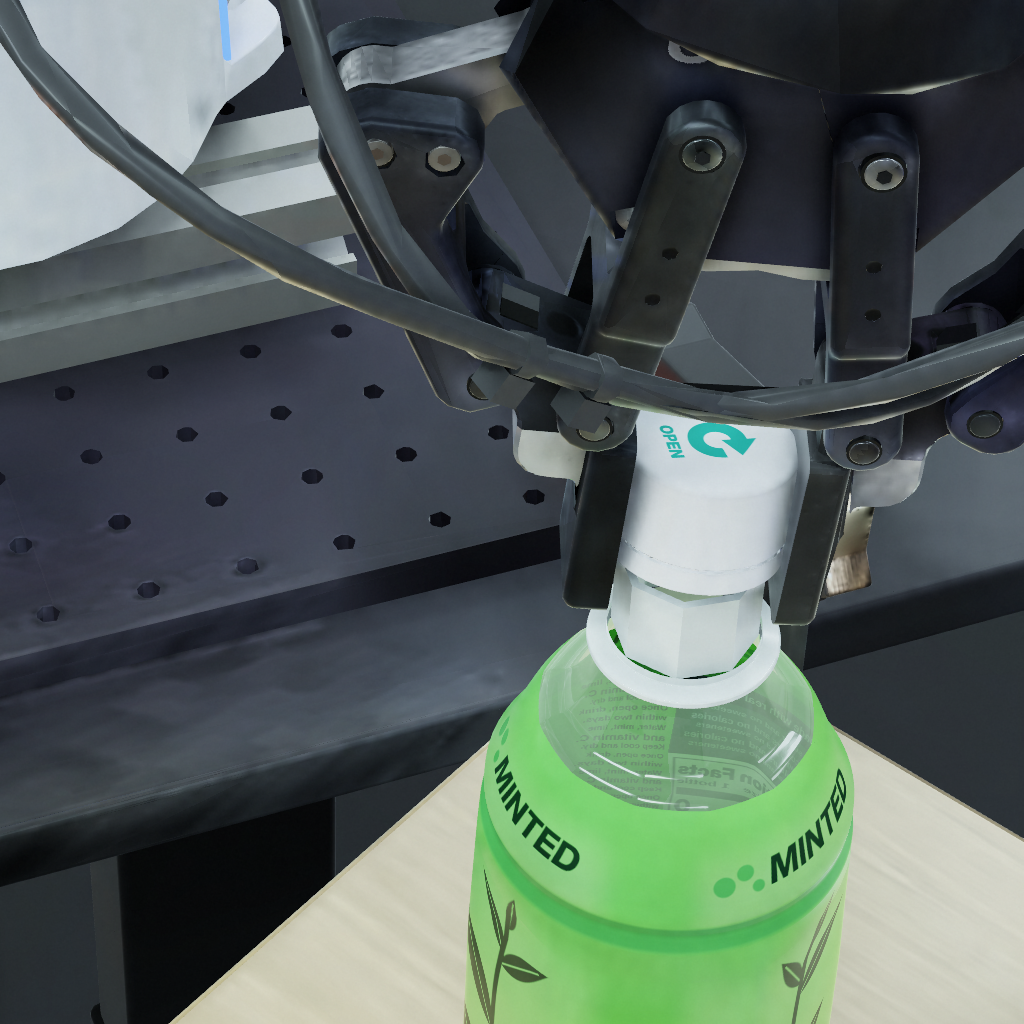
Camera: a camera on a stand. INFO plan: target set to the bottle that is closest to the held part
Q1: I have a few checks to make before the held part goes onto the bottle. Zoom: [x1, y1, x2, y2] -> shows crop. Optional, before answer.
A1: [550, 370, 840, 660]
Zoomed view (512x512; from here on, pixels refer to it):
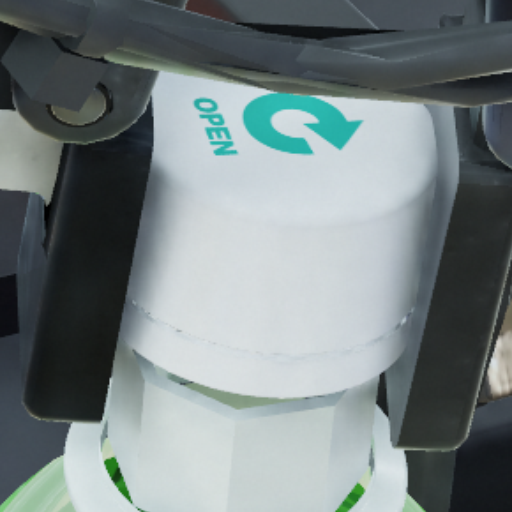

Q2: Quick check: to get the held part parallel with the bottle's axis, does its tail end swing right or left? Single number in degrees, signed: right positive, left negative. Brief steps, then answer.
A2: Lower end at [253, 303]
20 mm back along its center line: [283, 127]
If it were straight, that would be at [268, 145]
The difference has a component of 12.6 px right
At about 11.07 px/mm, that's 12.6 / 11.07 = 1.1 mm
Its tail end leans asin(1.1 / 20) = 3° that way, so its lower end points left
So: -3

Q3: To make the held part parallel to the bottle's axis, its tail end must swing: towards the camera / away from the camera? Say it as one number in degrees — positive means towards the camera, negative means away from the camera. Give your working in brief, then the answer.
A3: If it were straight, the held part would be seen about 46° from end-on
It's seen about 54° from end-on
Its tail end leans 54 - 46 = 8° away from the camera, so its lower end points towards the camera
So: 8

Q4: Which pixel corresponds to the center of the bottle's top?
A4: [251, 327]

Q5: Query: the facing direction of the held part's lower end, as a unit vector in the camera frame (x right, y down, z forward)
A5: [-0.11, 0.80, 0.59]

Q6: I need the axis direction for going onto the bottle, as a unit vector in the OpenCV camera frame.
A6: [-0.03, 0.72, 0.69]

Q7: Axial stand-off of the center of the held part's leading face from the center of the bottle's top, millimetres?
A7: 2.9 mm

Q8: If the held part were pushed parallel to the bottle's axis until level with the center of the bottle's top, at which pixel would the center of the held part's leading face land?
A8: [251, 325]

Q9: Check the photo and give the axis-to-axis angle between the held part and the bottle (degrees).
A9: 9°
